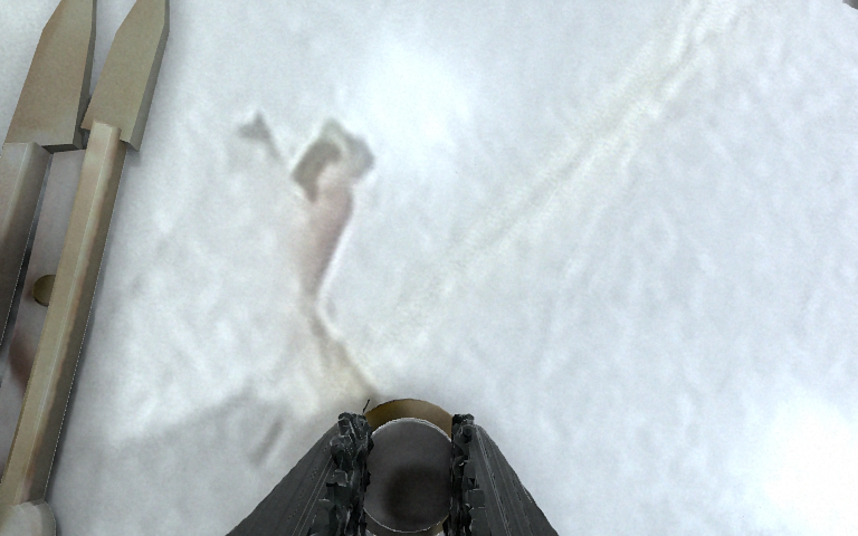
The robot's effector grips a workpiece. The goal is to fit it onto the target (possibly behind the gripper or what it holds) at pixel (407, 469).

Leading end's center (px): (408,471)
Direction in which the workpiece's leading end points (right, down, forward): [-0.01, 0.12, 0.99]
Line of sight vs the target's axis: 4.7°
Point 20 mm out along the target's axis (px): (408,481)
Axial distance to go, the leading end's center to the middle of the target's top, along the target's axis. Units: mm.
Unclear when looking along the axis: about 0 to 11 mm. A look from the side would help.
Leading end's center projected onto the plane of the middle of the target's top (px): (408,468)
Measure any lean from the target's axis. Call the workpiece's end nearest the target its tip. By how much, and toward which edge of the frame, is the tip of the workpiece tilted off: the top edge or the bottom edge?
6.5° toward the top edge
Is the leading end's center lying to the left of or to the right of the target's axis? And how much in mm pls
0 mm
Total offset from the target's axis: 0 mm
